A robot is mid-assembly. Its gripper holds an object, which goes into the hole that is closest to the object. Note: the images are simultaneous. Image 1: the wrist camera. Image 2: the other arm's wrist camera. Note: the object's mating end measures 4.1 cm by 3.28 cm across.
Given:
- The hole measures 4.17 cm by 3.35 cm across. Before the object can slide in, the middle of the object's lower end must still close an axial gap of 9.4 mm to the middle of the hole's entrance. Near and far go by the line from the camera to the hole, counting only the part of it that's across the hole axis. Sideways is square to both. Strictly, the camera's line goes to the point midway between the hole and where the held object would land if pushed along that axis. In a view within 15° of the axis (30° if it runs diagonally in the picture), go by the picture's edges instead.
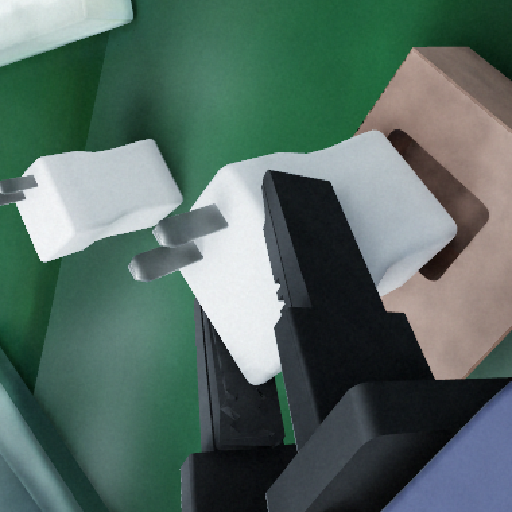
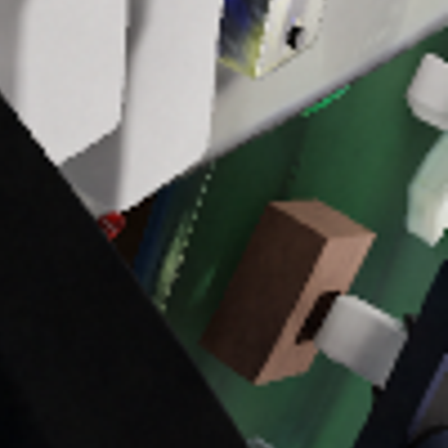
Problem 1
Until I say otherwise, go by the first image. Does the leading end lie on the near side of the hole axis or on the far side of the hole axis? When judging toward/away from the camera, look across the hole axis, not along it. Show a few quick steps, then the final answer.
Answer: The first image: leading end at (388, 207), hole at (414, 204)
The second image: leading end at (333, 320), hole at (318, 317)
Let g be the gap along the axis, d the offset away from the first image's camera, and s the offset downward in the first image
s ≈ -3.2 mm
In the first image it looks 7.6 mm out along the axis: 0.5 g + 0.87 d + 0.01 s = 7.6
In the second image it looks 10.0 mm out along the axis: 0.95 g + 0.04 d - 0.32 s = 10.0
Solving: g = 9.3 mm, d = 3.4 mm
So: far side

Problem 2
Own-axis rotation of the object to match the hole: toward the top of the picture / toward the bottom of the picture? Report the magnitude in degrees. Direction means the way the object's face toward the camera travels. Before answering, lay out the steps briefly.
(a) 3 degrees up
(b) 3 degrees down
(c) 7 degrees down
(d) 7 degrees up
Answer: Across its leading end, its midline runs from (349, 157) to (429, 259)
Matched to the hole, that would run from (345, 163) to (434, 254)
So it's rolled about 7° toward the bottom of the picture
So: d

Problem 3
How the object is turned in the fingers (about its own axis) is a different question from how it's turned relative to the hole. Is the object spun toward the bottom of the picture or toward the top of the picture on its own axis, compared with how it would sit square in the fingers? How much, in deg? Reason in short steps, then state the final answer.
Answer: Across its leading end, its midline runs from (349, 157) to (429, 259)
Square in the fingers, that would run from (345, 163) to (435, 254)
So it's rolled about 8° toward the bottom of the picture
So: down, 8 degrees

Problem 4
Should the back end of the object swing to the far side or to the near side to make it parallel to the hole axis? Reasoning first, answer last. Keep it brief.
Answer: If it were straight, the object would be seen about 32° from end-on
It's seen about 36° from end-on
Its back end leans 36 - 32 = 4° to the far side, so its leading end points to the near side
So: near side
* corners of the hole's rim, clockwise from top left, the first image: (396, 124), (494, 213), (433, 286), (345, 197)
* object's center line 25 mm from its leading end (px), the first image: (340, 229)
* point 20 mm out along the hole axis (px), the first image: (384, 221)
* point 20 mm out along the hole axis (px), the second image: (341, 332)
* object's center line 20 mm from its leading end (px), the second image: (357, 334)
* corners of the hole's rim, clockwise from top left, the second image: (318, 293), (343, 289), (317, 339), (291, 345)
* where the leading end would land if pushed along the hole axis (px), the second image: (322, 313)
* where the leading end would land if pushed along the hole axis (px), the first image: (402, 200)

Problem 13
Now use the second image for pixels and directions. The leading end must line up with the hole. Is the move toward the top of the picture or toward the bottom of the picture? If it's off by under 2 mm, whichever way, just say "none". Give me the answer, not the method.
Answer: down

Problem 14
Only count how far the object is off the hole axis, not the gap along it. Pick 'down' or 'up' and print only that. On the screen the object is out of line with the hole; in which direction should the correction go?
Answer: down
